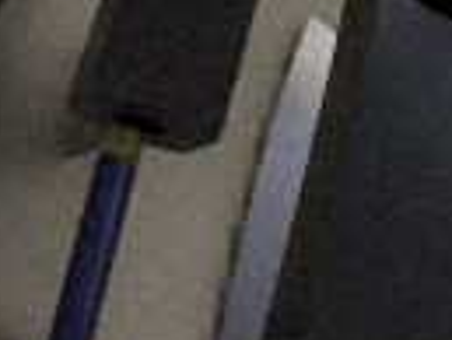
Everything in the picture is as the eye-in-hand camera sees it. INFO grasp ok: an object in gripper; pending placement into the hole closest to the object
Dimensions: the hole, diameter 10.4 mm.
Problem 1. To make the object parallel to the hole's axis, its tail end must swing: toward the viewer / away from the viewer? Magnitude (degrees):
8.0° away
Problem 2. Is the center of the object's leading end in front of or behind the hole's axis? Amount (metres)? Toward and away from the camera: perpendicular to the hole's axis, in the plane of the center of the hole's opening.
Hard to tell from this view: probably between 0.0020 m in front and 0.0080 m behind. I'd look again from closer, or from another side.
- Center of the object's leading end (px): (125, 132)
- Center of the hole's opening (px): (140, 124)
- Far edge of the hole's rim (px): (137, 132)
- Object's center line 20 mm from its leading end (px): (100, 227)
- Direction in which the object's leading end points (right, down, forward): [0.23, -0.94, 0.25]
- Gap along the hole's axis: 0.0016 m
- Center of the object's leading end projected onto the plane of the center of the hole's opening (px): (128, 125)
